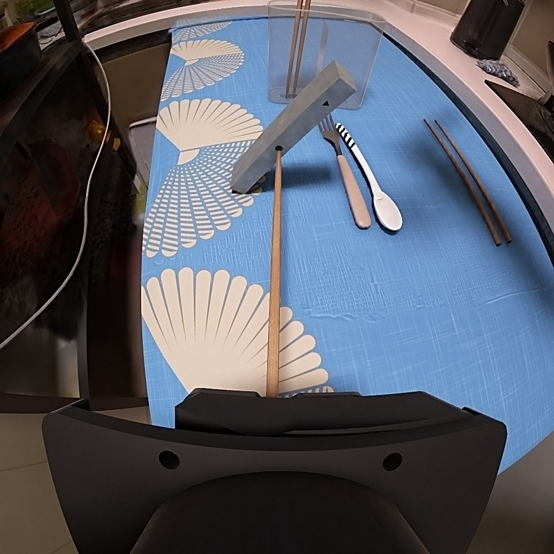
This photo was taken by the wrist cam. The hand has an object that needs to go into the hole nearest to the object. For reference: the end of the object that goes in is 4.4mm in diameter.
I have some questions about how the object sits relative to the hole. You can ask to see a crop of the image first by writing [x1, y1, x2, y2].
[240, 100, 340, 200]
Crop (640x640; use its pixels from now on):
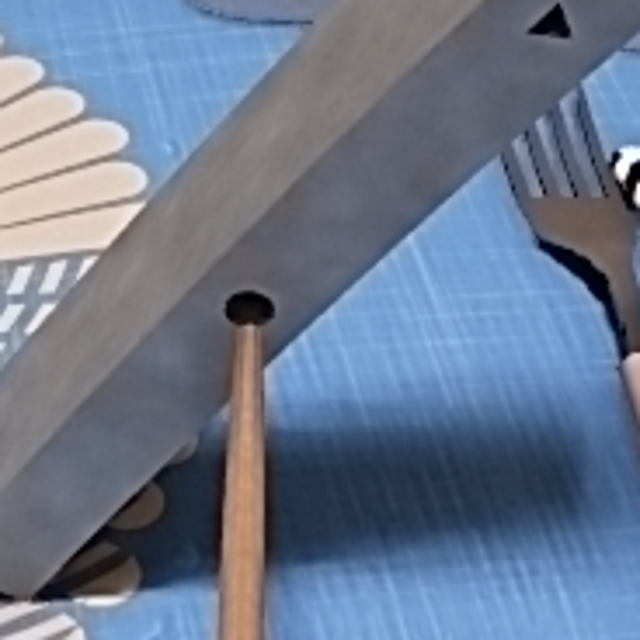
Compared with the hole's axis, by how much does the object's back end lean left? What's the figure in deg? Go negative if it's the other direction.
0.0
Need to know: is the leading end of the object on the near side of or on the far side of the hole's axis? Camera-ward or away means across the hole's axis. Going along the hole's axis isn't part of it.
far side
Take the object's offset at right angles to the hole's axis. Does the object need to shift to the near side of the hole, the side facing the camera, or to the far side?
near
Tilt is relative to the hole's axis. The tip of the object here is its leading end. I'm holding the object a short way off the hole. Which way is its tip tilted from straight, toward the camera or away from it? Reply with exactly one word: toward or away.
away
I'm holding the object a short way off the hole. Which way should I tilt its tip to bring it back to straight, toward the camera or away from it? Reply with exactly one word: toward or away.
toward
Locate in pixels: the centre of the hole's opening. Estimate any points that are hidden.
(249, 309)
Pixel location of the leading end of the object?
(249, 330)
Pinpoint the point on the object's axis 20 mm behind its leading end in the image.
(246, 425)
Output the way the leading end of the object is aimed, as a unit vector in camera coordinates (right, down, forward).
[0.02, -0.89, 0.45]
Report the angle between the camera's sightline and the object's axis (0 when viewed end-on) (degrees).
38.1°
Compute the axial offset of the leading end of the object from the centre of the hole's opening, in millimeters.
0 mm
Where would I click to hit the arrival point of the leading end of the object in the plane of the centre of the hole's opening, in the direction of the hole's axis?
(249, 329)
